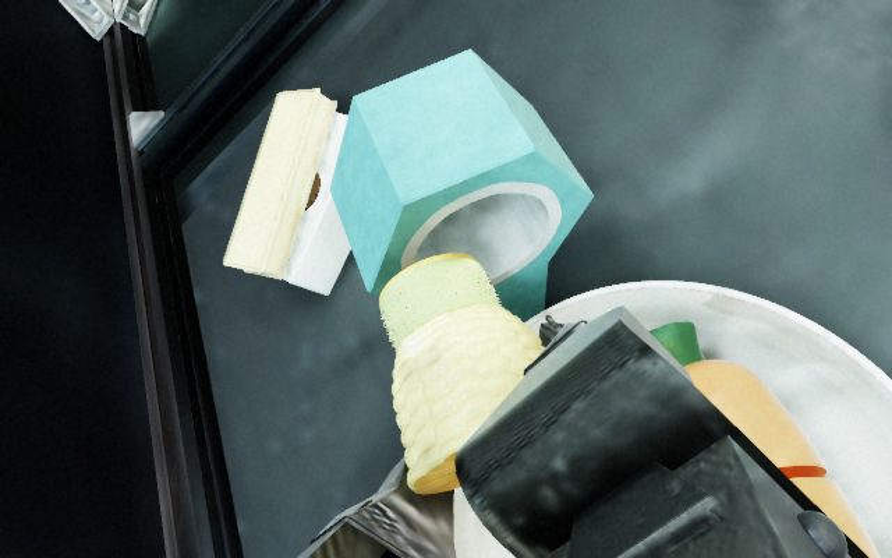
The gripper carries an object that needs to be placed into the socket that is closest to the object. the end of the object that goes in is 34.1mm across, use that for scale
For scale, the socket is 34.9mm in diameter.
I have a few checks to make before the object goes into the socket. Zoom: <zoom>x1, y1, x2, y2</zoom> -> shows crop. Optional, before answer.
<zoom>150, 30, 620, 500</zoom>
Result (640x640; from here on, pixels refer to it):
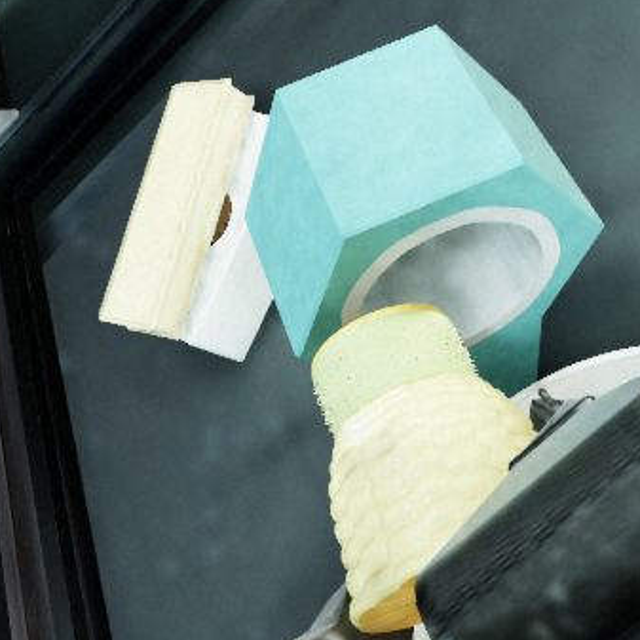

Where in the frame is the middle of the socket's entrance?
(452, 292)

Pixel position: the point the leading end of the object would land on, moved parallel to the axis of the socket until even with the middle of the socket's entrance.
(367, 318)

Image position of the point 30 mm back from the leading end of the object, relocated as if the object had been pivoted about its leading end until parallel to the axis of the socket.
(450, 506)

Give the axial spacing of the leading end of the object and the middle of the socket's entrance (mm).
6.5 mm

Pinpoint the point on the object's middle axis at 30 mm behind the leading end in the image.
(451, 509)

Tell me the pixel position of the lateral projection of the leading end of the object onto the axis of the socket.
(467, 320)

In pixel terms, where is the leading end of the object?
(380, 347)

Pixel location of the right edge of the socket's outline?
(543, 248)

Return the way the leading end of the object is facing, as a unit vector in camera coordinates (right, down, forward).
[-0.37, -0.80, 0.47]

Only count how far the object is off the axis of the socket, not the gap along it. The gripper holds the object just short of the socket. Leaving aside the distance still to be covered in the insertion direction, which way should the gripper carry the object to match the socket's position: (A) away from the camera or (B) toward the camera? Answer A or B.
A

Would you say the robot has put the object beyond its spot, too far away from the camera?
No

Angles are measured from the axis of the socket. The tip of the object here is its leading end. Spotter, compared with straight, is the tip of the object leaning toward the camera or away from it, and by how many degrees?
Toward the camera, 3°

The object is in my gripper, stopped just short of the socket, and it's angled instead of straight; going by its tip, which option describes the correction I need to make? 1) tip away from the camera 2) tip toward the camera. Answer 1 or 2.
1
